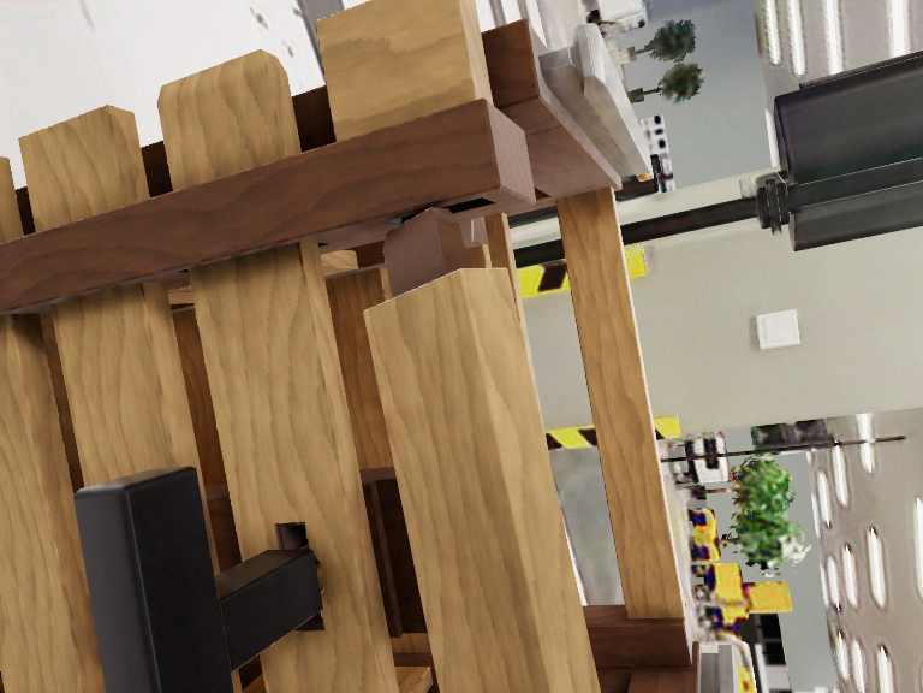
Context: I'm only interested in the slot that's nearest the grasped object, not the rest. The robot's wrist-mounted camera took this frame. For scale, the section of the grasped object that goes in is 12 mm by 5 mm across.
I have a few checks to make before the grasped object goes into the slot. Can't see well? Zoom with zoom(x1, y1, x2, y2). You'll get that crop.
zoom(210, 170, 580, 540)
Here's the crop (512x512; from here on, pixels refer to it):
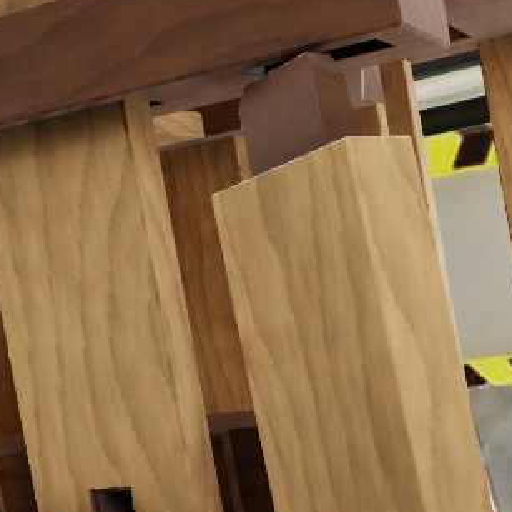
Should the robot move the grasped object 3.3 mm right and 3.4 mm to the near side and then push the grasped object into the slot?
Not yet. That move goes the wrong way. Swing the grasped object's tail end 6.4° to the far side, pivoting on its leading end. Twist it 26.4° clockwise, as seen from its tail end. Shift the grasped object 3.3 mm right and 3.4 mm to the far side. Then push it straight in.
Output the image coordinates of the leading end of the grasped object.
(285, 69)
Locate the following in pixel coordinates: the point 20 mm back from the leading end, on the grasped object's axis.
(325, 261)
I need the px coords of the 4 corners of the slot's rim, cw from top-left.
(243, 72), (371, 40), (388, 47), (265, 76)
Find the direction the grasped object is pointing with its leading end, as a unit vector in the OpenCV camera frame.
[-0.21, -0.97, 0.09]
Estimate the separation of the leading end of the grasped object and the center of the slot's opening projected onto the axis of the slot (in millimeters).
1.0 mm
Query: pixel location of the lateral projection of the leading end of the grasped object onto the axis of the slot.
(317, 69)
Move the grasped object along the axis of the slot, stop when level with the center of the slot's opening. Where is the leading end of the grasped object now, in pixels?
(283, 59)
